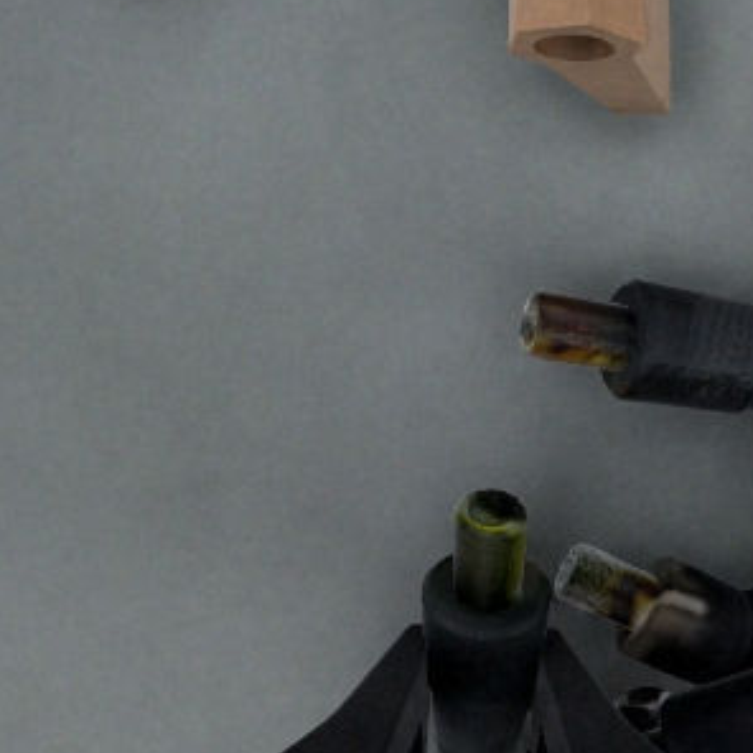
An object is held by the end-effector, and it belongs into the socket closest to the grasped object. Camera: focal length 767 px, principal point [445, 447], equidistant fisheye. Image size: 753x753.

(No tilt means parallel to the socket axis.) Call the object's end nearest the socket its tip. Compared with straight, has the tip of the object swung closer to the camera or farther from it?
closer
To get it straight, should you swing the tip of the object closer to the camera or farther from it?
farther
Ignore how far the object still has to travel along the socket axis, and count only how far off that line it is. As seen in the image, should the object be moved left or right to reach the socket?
Right
